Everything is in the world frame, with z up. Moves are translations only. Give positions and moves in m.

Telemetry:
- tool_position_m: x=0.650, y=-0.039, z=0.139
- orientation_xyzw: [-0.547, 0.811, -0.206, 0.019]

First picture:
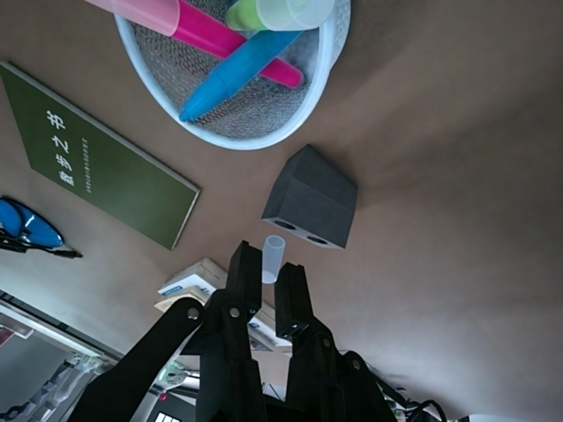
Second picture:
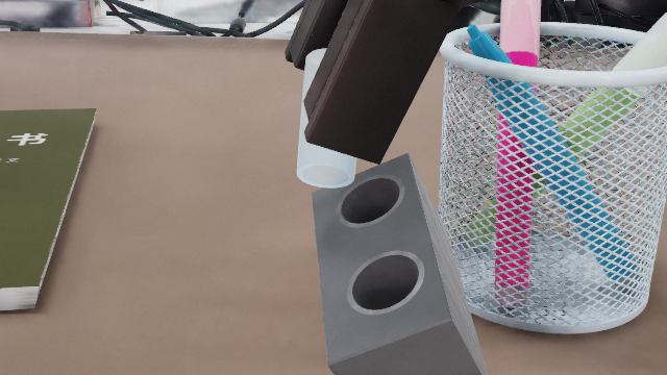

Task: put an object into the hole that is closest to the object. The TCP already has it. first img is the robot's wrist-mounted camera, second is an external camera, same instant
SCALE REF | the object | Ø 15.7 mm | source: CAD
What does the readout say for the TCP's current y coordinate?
-0.039

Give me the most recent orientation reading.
[-0.547, 0.811, -0.206, 0.019]

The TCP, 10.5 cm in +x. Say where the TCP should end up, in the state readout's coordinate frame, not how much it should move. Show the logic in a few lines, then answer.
Now at x=0.650, y=-0.039, z=0.139
Move by x=0.105, y=0.000, z=0.000
x: 0.650 + 0.105 = 0.755
y: -0.039 + 0.000 = -0.039
z: 0.139 + 0.000 = 0.139
Final answer: x=0.755, y=-0.039, z=0.139
